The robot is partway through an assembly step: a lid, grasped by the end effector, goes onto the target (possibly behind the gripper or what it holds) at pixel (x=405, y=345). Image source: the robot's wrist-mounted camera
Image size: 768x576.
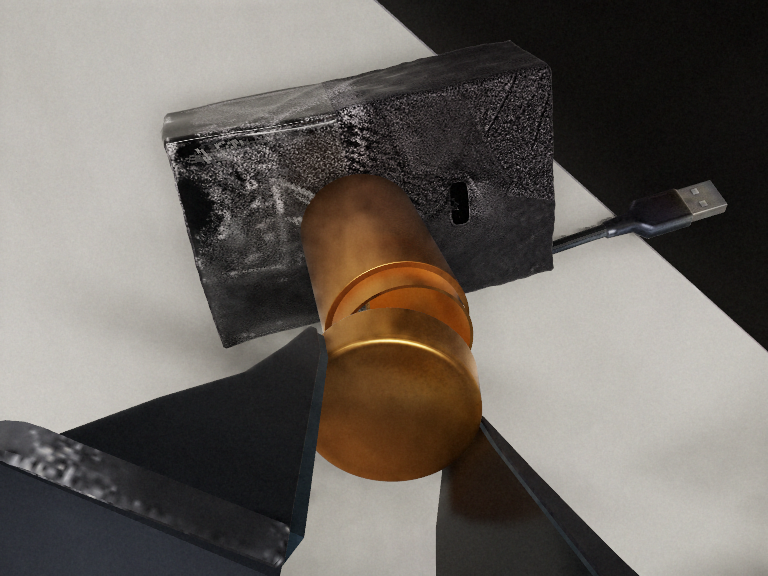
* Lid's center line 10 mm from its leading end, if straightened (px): (402, 414)
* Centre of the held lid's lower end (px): (390, 381)

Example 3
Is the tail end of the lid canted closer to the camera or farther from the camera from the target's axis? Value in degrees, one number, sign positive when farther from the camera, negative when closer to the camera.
-4.9
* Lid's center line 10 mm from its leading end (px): (389, 414)
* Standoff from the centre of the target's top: 1.72 cm

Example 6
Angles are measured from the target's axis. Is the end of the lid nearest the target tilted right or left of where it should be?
right

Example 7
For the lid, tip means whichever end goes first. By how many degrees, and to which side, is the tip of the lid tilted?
12.3° to the right
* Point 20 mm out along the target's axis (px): (428, 404)
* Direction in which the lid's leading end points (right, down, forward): [0.03, -0.49, 0.87]
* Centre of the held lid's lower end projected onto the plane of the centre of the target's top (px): (374, 332)

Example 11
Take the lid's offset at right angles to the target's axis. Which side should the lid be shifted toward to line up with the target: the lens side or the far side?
the far side

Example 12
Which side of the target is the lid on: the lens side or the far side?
the lens side
